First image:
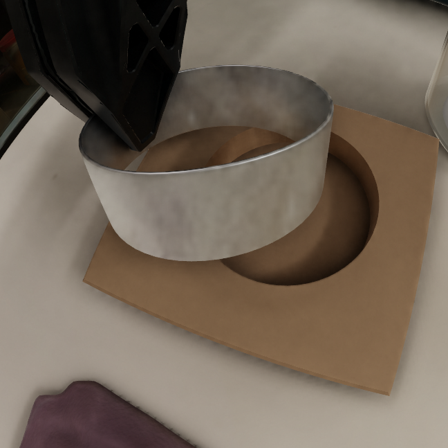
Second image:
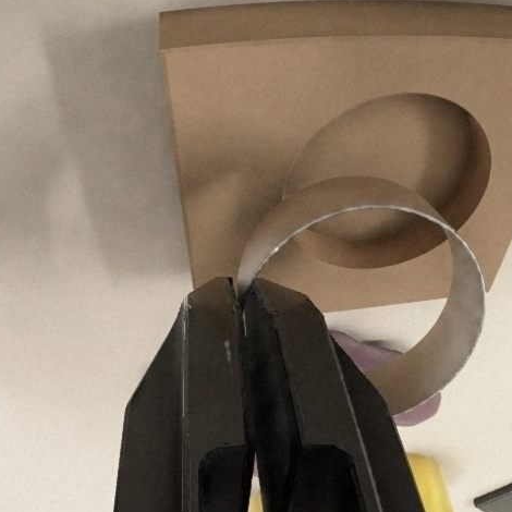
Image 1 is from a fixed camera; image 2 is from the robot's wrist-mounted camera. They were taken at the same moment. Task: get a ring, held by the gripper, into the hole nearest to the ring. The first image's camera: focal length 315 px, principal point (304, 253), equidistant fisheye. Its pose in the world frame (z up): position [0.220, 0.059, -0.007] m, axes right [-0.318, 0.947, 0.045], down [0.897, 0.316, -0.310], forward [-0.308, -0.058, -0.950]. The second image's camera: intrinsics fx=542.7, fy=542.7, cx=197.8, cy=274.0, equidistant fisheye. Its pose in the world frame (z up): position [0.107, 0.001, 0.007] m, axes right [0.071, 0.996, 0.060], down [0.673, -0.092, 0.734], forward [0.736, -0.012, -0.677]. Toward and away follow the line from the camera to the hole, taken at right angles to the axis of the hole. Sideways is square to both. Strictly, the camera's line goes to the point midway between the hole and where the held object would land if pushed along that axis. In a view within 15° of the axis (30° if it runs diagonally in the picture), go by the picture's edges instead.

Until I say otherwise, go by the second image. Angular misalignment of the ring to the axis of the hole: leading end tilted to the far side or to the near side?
far side

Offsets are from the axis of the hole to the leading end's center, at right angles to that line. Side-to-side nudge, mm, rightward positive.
16 mm

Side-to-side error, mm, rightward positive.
-16 mm

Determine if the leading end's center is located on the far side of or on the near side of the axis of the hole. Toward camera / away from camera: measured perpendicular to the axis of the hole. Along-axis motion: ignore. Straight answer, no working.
far side

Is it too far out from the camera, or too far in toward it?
Too far out from the camera, 4 mm.
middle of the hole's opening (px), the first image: (286, 192)
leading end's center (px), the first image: (212, 174)
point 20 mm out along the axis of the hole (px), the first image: (285, 146)
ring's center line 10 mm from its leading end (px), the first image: (207, 134)
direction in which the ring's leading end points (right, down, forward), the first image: [-0.07, 0.64, 0.76]
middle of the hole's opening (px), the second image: (391, 191)
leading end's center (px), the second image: (350, 284)
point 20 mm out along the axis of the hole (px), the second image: (421, 255)
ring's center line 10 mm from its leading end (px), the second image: (359, 308)
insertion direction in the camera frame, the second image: [-0.06, -0.73, 0.68]
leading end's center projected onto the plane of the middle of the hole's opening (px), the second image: (331, 228)
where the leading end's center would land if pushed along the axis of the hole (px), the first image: (226, 210)
